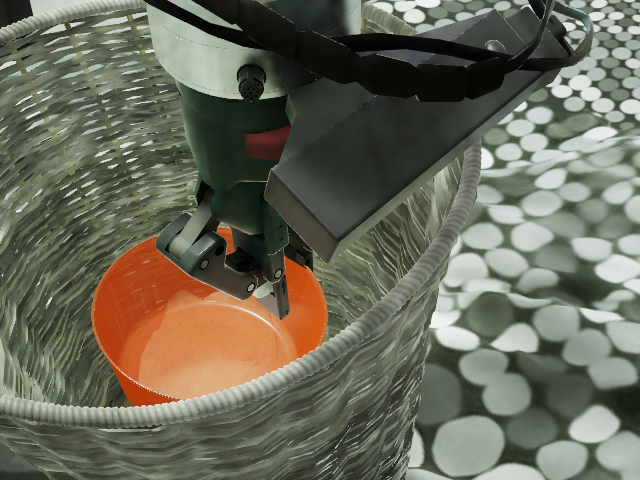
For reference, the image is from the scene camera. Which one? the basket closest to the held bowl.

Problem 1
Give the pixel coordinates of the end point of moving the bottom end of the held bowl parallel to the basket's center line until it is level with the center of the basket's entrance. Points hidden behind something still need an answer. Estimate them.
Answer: [210, 375]
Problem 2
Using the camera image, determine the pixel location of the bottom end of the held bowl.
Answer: [209, 365]
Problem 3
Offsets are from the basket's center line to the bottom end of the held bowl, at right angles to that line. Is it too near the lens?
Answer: Yes
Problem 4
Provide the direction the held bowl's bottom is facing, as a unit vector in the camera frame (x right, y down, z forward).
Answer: [-0.09, 0.71, 0.70]
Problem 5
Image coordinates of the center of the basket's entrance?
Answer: [216, 344]
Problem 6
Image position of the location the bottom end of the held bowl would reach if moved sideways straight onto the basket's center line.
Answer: [215, 334]
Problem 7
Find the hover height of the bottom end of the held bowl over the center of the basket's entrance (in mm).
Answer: 8.2 mm
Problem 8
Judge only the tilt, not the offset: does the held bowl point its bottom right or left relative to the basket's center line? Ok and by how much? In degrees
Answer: left, 6 degrees
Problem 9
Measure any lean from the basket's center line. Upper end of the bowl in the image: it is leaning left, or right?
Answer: right
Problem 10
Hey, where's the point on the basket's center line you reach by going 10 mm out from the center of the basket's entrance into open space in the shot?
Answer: [214, 332]
